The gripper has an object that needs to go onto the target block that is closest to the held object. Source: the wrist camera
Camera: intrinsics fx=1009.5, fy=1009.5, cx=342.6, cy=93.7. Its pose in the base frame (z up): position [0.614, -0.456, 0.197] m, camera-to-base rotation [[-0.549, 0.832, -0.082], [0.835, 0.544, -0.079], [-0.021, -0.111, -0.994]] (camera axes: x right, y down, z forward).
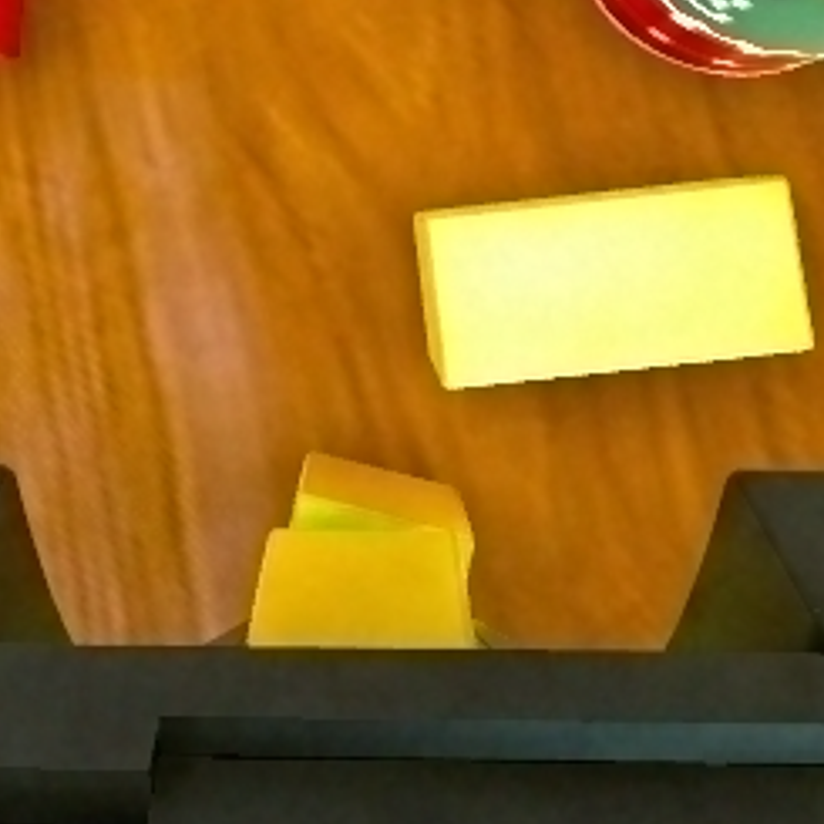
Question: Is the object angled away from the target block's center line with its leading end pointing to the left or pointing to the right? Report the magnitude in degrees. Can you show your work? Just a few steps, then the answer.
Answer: Leading end at (364, 620)
10 mm back along its center line: (364, 663)
If it were straight, that would be at (364, 648)
The difference has a component of 0.0 px to the right
At about 6.99 px/mm, that's 0.0 / 6.99 = 0.0 mm
Its rear end leans asin(0.0 / 10) = 0° that way
Answer: 0°

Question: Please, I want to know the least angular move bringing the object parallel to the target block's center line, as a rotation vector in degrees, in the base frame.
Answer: [7, -11, 0]

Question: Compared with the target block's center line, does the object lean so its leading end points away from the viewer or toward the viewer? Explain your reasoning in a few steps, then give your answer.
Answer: If it were straight, the object would be seen about 21° from end-on
It's seen about 34° from end-on
Its rear end leans 34 - 21 = 13° away from the viewer, so its leading end points toward the viewer
Answer: toward

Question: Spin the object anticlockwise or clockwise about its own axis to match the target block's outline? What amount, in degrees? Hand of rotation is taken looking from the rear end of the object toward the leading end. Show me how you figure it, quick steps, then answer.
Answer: Across its leading end, its midline runs from (269, 619) to (459, 620)
Matched to the target block, that would run from (272, 598) to (456, 641)
So it's rolled about 14° anticlockwise
Answer: 14° clockwise

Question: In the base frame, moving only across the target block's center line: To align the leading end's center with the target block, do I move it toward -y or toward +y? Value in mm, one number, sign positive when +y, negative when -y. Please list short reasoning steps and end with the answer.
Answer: Move to the right ≈ 0.2 mm, along [-0.55, 0.84, 0.00]
Move away from the viewer ≈ 0.2 mm, along [0.84, 0.55, 0.00]
y: 0.2 × 0.84 + 0.2 × 0.55 = 0.3 mm
Answer: 0.3

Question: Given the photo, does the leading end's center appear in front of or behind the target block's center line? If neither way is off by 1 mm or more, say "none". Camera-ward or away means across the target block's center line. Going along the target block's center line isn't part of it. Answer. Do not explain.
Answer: none

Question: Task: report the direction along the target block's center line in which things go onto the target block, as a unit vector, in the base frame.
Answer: [0.00, 0.00, -1.00]

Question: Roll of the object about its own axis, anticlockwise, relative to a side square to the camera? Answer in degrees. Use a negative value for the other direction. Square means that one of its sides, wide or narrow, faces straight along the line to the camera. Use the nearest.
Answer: 0
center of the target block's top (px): (366, 608)
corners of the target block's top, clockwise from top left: (296, 491), (477, 536), (437, 728), (252, 680)
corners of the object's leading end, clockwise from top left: (268, 525), (459, 526), (458, 712), (271, 711)
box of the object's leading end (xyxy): [268, 525, 459, 712]
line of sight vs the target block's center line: 21°
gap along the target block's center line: 5.1 mm
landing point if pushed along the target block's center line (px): (364, 606)
